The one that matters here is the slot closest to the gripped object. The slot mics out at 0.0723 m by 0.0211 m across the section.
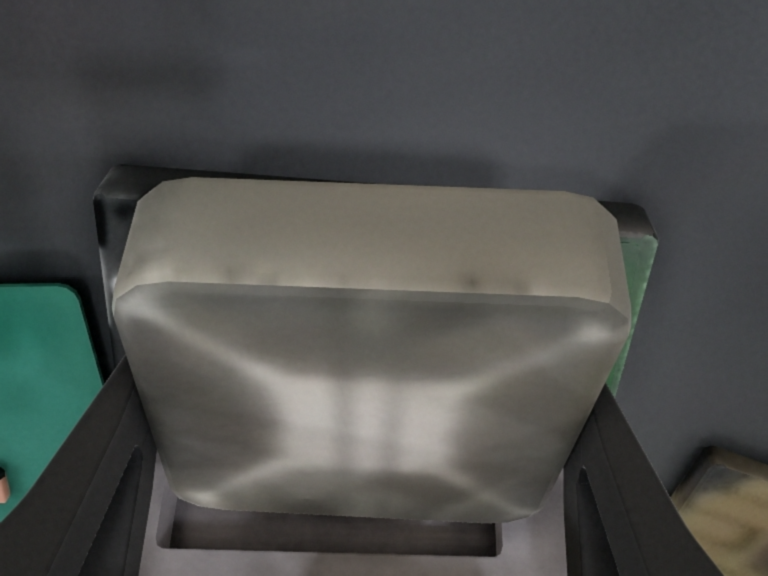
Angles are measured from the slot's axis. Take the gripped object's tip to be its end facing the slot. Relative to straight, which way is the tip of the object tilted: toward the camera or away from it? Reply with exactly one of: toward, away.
toward
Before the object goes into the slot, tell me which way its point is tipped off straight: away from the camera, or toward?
Toward
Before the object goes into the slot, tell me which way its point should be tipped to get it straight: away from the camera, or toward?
Away
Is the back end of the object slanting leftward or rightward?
It slants rightward.
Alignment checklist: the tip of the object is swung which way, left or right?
left
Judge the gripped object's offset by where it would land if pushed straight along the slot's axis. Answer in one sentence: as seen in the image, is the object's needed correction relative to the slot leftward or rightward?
Its needed correction is leftward.
